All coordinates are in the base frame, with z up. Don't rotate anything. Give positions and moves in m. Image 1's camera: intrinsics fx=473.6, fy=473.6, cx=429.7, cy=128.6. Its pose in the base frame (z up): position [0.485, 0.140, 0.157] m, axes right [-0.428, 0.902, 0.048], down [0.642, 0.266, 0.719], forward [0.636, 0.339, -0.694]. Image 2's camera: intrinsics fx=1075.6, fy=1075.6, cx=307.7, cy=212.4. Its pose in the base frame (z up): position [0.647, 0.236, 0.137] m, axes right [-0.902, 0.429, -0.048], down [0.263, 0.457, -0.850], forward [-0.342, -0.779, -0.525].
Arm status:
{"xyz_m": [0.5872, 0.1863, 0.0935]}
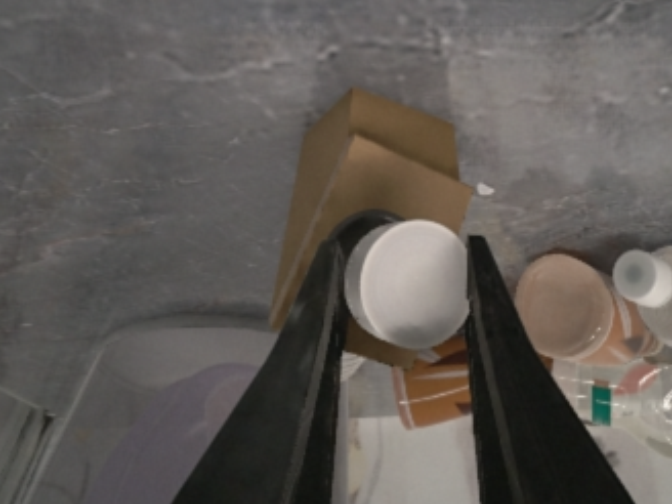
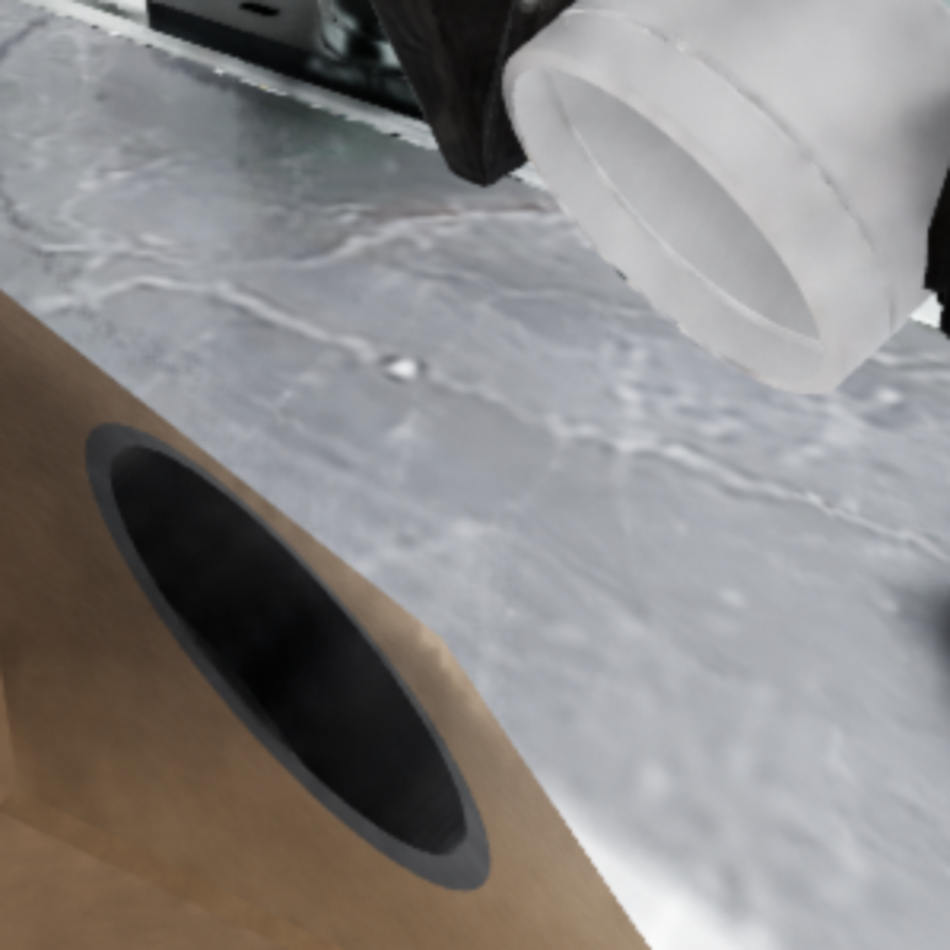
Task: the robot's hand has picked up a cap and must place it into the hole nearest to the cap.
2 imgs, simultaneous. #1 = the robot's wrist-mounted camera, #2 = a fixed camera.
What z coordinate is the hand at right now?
0.0935 m
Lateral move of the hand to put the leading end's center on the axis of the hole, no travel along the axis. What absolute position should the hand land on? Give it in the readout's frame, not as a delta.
[0.5870, 0.1885, 0.0933]
